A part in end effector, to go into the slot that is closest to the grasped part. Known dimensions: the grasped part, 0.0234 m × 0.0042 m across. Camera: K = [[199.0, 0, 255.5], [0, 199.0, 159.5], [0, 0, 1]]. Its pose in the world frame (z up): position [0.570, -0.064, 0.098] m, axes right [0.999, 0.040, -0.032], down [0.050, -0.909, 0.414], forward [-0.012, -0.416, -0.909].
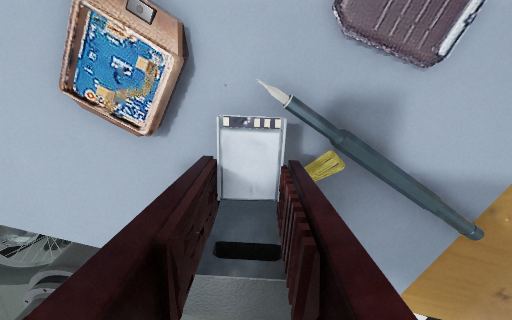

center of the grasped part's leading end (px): (249,200)
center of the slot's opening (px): (247,250)
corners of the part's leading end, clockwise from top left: (218,197), (279,198), (280,203), (217,202)
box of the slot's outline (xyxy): [211, 240, 283, 261]
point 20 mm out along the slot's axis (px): (249,210)
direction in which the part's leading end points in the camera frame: [-0.04, 0.96, 0.28]
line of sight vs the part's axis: 63 deg
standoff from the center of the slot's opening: 21.0 mm
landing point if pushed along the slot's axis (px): (247,241)
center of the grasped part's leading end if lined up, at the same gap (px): (249,208)
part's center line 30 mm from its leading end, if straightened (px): (251,121)
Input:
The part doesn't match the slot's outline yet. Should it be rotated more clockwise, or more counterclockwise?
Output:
It should be rotated more clockwise.
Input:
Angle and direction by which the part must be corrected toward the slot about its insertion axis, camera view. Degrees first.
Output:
3° clockwise
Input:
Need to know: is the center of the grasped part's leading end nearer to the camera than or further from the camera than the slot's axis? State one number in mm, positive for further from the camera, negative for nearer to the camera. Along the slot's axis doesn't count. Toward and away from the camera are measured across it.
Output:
4.8
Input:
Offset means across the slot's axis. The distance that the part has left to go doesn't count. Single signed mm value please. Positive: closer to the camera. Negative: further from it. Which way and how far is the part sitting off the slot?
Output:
-4.8
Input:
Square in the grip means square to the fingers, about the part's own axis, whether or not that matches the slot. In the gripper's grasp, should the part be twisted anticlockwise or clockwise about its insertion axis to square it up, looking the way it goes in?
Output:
Clockwise
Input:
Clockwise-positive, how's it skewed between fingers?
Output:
-2°
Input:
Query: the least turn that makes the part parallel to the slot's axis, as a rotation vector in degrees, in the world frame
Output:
[9, 0, 0]
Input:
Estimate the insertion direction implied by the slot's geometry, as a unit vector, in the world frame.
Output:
[0.00, -1.00, 0.00]
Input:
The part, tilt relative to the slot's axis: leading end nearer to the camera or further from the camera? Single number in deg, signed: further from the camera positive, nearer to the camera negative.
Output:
-9
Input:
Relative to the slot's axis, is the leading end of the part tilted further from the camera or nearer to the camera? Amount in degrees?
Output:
nearer, 9 deg
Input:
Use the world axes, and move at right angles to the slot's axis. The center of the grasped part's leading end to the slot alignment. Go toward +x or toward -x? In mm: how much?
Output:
+x, 0.3 mm
